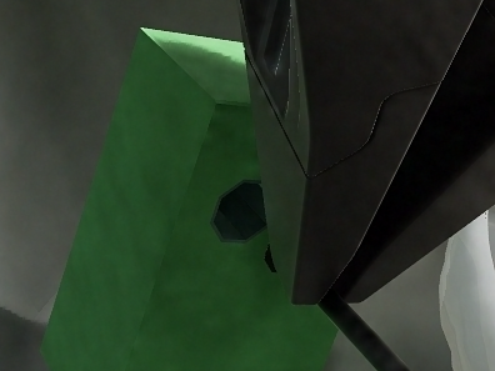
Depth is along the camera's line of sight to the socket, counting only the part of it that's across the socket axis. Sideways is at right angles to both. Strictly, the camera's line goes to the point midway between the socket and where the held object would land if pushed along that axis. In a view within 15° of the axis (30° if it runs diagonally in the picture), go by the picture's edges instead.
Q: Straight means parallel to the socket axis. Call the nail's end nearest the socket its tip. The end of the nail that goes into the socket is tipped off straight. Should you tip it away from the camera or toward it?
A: toward
